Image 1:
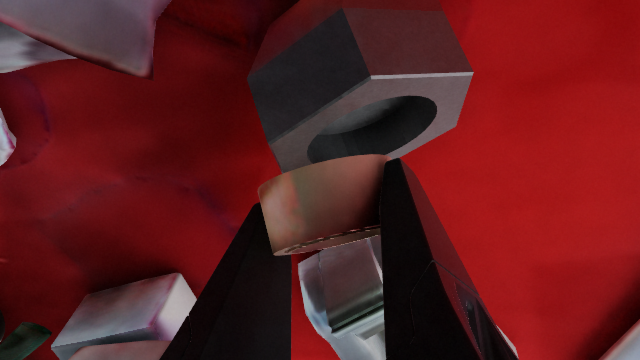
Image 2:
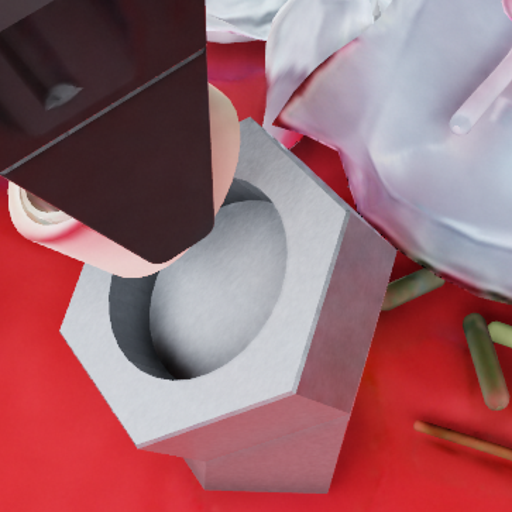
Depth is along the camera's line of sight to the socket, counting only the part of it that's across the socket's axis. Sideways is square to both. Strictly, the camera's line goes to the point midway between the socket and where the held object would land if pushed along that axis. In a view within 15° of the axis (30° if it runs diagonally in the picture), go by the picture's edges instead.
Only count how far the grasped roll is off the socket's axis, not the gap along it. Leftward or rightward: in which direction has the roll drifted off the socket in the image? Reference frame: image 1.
Leftward

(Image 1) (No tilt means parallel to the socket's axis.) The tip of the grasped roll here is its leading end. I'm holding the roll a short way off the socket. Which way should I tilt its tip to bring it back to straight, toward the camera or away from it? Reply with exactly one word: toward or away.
away

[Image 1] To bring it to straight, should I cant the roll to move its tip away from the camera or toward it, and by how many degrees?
Tip away from the camera, 7°

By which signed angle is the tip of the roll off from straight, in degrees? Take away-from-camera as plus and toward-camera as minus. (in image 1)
-7°

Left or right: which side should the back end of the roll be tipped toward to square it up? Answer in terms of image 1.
Right

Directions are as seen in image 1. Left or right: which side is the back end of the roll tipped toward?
Left

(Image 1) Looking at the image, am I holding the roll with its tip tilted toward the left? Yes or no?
No
